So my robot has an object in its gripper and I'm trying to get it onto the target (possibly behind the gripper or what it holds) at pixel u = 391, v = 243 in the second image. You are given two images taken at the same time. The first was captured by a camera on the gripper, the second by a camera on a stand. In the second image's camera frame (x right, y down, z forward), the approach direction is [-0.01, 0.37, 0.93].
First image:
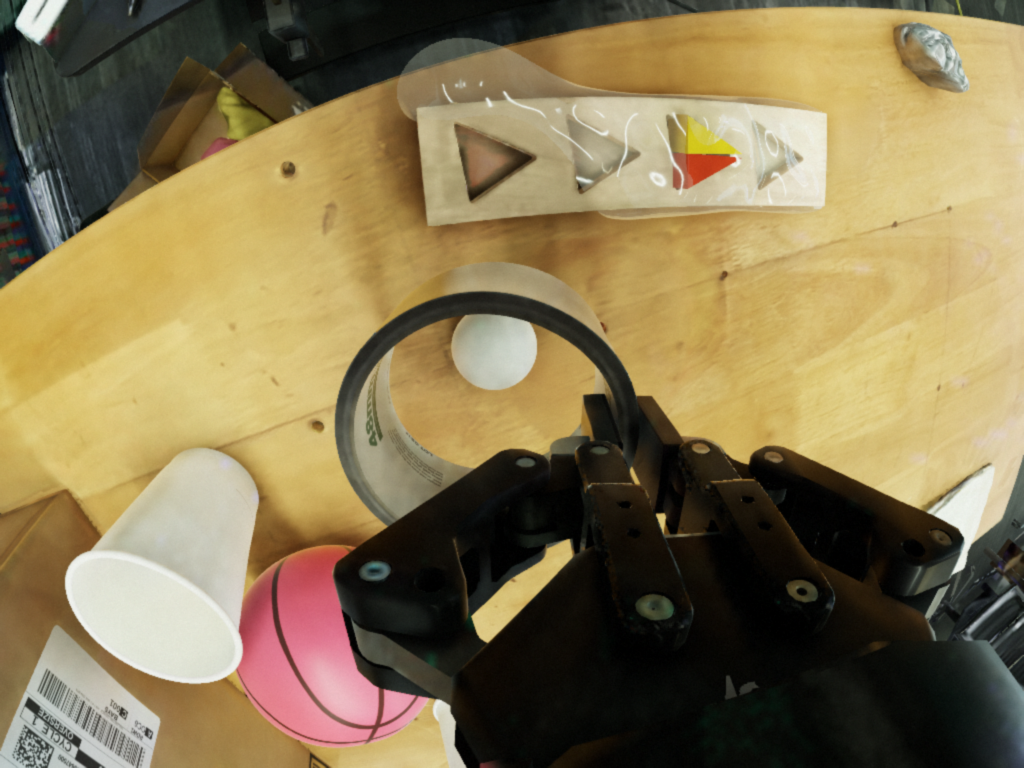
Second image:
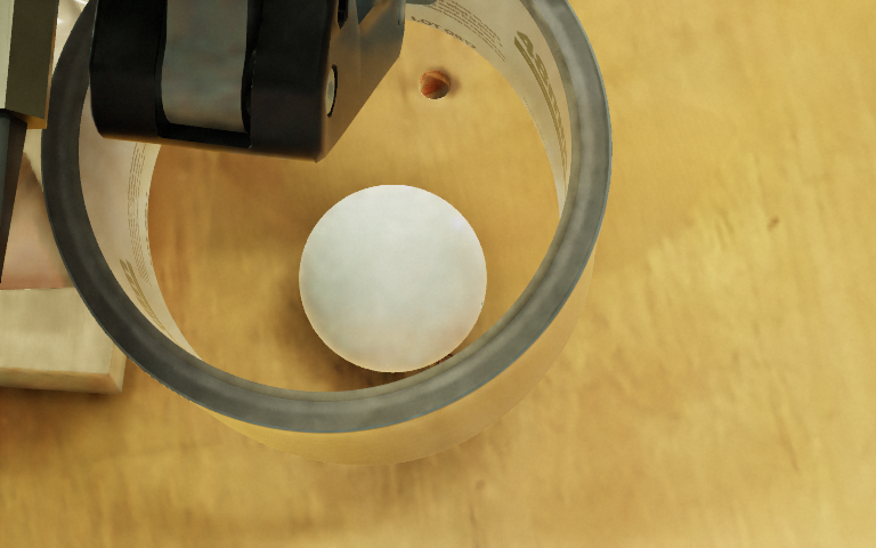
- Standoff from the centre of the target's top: 29.4 mm
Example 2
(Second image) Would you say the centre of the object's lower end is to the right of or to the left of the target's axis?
Left
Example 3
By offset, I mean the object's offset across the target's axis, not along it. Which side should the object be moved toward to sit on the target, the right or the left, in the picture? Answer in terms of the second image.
right
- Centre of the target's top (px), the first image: (500, 362)
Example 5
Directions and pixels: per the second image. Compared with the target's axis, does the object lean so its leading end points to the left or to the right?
Right
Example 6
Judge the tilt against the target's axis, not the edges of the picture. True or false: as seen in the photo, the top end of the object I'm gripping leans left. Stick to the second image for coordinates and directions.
True
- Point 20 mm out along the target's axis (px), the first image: (507, 381)
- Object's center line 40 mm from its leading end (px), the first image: (482, 428)
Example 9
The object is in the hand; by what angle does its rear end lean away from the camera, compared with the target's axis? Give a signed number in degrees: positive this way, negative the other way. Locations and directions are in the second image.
-10
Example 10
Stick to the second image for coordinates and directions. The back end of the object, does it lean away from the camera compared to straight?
No
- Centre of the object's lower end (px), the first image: (489, 379)
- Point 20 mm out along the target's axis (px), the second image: (389, 203)
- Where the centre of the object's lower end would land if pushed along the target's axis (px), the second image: (356, 277)
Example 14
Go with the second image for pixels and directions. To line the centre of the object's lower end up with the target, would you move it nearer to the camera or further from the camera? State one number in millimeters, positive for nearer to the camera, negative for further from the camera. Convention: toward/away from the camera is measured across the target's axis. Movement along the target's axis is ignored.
-6.7
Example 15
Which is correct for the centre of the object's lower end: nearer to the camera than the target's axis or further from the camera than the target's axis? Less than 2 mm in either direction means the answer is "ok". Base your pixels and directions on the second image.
Nearer
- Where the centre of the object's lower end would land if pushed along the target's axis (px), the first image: (480, 351)
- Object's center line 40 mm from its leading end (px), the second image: (322, 160)
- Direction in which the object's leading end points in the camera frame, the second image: [0.06, 0.20, 0.98]
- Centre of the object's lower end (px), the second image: (350, 218)
